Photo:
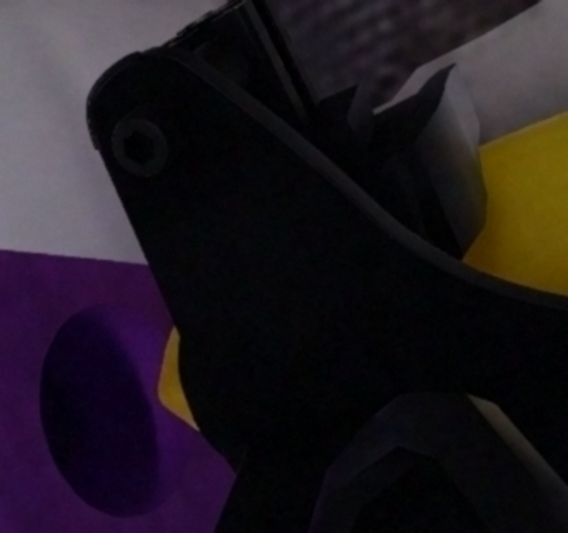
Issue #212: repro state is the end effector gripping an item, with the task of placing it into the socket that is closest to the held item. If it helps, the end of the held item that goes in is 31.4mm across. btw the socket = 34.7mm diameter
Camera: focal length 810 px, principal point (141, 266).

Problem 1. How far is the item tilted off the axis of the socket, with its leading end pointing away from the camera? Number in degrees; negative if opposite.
-20.7
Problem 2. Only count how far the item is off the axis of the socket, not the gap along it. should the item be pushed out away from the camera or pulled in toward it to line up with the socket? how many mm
pulled in toward the camera, 3.5 mm
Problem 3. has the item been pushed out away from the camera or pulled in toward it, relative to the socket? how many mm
pushed out away from the camera, 3.5 mm
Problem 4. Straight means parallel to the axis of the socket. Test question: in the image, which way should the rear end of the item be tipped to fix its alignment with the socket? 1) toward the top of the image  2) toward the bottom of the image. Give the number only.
2
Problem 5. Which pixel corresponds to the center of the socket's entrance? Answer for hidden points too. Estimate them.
(123, 406)
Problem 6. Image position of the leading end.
(160, 397)
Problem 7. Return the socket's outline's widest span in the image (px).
216 px
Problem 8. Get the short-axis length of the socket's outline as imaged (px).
151 px
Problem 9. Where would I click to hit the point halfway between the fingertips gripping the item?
(443, 247)
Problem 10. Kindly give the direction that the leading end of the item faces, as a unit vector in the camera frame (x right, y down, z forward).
[-0.86, 0.40, 0.32]
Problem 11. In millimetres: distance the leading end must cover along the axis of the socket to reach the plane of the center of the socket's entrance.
5.2 mm
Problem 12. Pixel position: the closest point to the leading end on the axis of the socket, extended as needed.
(146, 402)
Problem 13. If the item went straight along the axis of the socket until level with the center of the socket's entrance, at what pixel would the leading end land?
(137, 402)
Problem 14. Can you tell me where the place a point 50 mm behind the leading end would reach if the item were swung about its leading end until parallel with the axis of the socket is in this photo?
(459, 334)
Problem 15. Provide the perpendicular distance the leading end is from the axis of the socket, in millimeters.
3.5 mm
